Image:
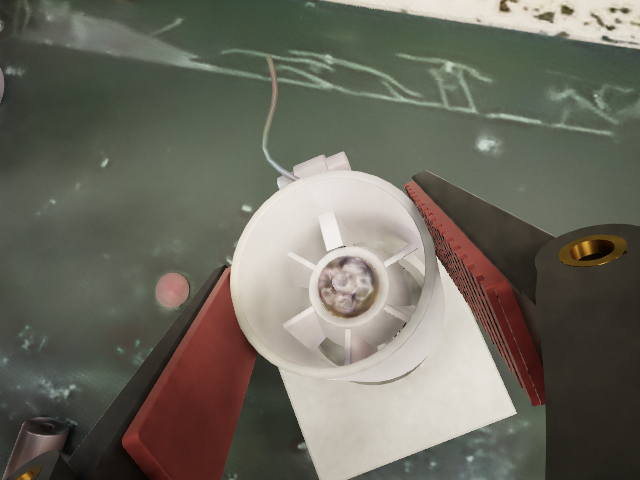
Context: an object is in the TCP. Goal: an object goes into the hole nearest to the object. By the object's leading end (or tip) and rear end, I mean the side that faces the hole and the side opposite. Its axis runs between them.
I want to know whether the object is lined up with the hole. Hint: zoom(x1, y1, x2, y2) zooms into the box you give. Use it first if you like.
zoom(230, 130, 540, 440)
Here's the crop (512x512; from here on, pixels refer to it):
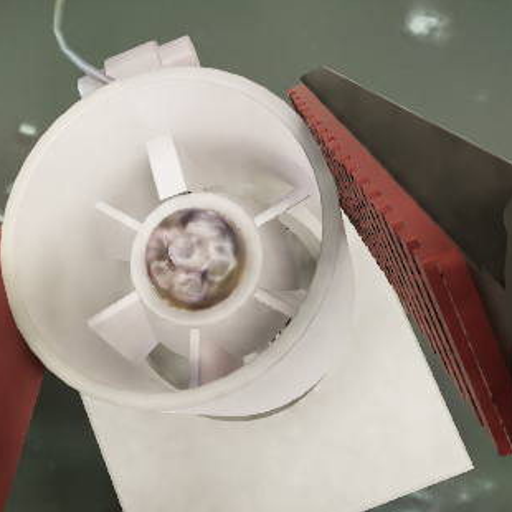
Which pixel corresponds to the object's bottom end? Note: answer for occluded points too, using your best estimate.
(229, 288)
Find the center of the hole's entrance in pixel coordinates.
(231, 307)
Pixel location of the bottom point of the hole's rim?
(233, 421)
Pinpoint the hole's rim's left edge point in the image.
(121, 306)
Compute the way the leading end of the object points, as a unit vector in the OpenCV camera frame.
[0.32, 0.32, 0.89]
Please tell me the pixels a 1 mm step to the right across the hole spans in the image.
3.9
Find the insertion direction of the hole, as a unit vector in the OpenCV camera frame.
[0.08, 0.12, 0.99]
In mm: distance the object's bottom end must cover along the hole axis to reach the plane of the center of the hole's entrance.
Unclear from nearly end-on: about 11 to 30 mm. A look from the side would help.
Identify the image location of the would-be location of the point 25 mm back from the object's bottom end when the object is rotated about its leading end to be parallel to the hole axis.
(234, 292)
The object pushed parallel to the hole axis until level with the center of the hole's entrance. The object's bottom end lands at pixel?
(226, 286)
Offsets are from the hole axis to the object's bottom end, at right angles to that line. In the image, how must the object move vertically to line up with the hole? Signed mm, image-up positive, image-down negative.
-5.4 mm
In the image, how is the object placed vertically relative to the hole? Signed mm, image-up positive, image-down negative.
+5.4 mm
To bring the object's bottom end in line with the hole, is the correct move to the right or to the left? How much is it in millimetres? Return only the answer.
1.3 mm right
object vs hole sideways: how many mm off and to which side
1.3 mm, left
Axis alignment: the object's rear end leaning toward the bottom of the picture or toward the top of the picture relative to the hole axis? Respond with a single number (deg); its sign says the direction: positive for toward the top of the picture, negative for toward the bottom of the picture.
+12
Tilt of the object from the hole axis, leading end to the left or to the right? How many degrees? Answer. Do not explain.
14° right
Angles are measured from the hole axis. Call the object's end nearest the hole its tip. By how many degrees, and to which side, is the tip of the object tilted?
14° to the right
